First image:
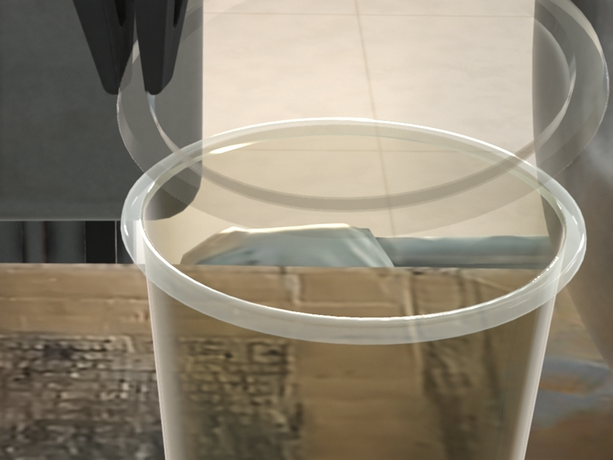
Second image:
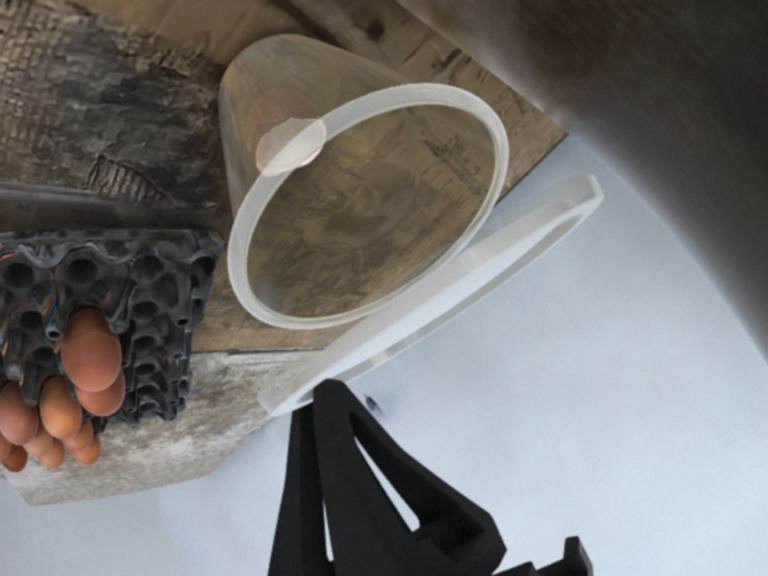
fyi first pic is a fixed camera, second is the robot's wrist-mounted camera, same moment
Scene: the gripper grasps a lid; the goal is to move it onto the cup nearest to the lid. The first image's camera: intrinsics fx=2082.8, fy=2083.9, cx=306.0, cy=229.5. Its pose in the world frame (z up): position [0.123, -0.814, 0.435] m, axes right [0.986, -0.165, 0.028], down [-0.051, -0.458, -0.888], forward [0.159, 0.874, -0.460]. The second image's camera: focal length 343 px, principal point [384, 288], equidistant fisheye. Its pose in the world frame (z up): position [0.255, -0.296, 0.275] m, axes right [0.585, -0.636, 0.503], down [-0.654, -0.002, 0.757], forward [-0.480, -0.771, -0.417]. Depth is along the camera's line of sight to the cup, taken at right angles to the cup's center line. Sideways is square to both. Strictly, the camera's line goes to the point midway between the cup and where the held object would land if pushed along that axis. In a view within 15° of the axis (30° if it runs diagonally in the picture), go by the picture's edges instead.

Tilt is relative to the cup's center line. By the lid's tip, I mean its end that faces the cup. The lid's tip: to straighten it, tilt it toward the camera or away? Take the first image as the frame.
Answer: Toward, by 11°.
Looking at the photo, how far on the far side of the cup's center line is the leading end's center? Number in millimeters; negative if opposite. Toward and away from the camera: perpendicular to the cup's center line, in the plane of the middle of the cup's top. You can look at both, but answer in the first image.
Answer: 5
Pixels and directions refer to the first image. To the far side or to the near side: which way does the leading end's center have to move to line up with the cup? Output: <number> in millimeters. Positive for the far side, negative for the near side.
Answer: -5
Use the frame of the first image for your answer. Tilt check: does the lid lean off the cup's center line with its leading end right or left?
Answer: right
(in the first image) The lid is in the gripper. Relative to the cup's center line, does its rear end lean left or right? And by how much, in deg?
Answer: left, 5°
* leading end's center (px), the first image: [361, 86]
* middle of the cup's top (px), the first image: [354, 211]
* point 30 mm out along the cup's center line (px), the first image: [359, 94]
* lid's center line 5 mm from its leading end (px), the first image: [360, 68]
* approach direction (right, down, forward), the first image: [-0.03, 0.89, 0.46]
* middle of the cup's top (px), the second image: [389, 236]
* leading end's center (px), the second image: [435, 302]
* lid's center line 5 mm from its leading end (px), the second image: [444, 316]
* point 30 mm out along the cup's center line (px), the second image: [439, 304]
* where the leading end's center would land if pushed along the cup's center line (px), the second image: [384, 232]
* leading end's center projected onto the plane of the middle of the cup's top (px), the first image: [356, 203]
